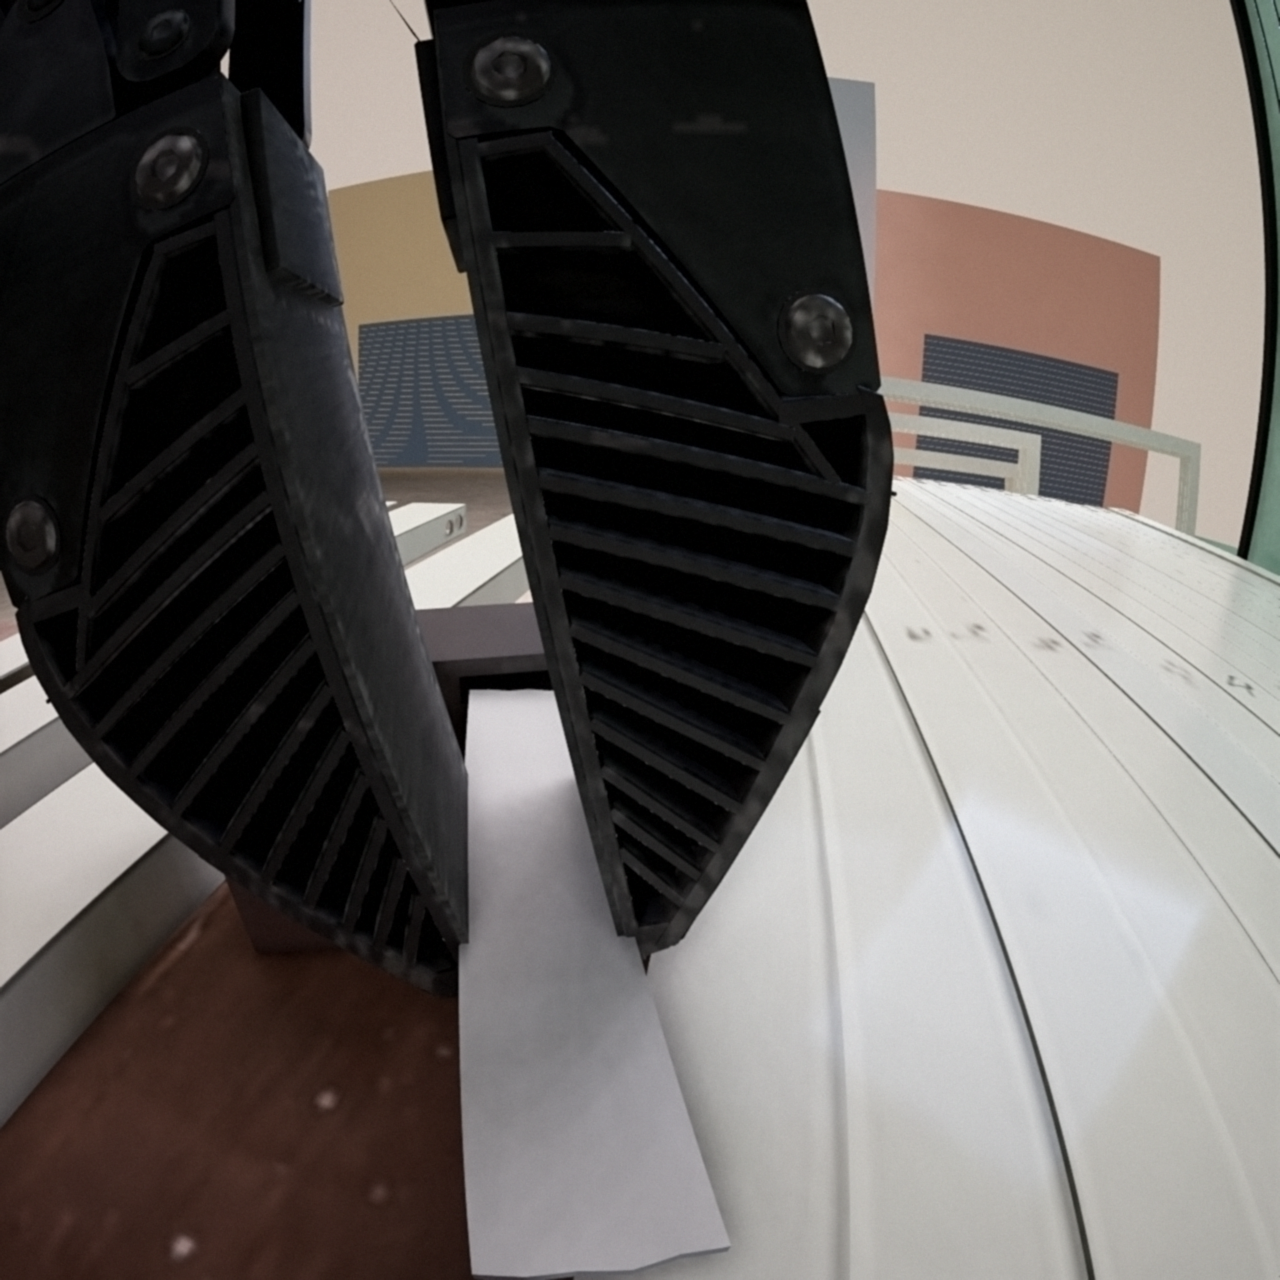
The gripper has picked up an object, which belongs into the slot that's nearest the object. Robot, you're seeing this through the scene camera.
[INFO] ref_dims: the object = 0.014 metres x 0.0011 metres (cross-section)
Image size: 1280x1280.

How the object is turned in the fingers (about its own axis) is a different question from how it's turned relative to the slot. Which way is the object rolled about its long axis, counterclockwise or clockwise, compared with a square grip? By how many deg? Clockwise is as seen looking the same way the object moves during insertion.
14 degrees clockwise
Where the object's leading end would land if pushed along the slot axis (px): x=517, y=687
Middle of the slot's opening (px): x=519, y=686
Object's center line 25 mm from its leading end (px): x=528, y=789
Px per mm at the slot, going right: 6.9
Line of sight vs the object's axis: 25 degrees
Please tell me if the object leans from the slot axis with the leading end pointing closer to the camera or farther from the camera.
Farther
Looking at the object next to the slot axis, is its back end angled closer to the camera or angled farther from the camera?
Closer
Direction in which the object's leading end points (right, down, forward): [-0.20, -0.35, 0.92]
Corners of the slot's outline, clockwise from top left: x=458, y=676, x=577, y=667, x=577, y=694, x=460, y=704
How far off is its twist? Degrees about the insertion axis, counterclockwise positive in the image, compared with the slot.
-3
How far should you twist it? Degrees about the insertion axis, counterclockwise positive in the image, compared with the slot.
+3
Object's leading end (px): x=519, y=692
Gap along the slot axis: 2.0 mm
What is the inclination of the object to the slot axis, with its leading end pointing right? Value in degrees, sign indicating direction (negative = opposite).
+4
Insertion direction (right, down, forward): [-0.28, -0.35, 0.89]
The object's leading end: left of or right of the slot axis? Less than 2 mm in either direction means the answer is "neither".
neither
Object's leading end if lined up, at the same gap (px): x=520, y=692
